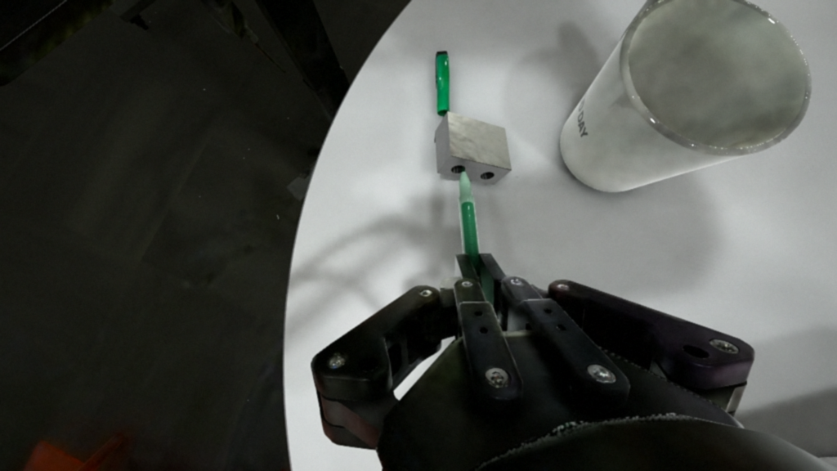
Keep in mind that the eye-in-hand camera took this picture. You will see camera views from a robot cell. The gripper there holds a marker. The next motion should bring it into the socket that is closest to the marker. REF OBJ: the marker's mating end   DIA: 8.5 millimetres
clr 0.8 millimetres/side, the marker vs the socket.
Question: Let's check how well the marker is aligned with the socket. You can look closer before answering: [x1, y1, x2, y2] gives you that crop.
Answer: [400, 110, 500, 210]
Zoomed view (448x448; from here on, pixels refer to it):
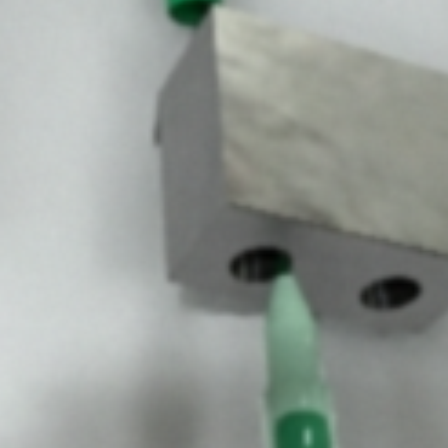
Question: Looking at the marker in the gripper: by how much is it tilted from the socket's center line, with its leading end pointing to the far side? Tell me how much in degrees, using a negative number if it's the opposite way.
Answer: 0
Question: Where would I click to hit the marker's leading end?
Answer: (281, 252)
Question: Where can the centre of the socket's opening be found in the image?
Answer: (260, 265)
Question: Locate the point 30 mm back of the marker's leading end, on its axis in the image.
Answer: (298, 426)
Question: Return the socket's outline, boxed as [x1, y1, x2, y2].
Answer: [229, 246, 292, 283]
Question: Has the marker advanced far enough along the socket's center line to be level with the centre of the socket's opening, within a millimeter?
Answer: yes
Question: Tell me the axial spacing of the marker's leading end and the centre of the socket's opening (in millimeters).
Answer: 0.1 mm
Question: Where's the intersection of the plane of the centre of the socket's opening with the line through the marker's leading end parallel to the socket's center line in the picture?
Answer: (281, 251)
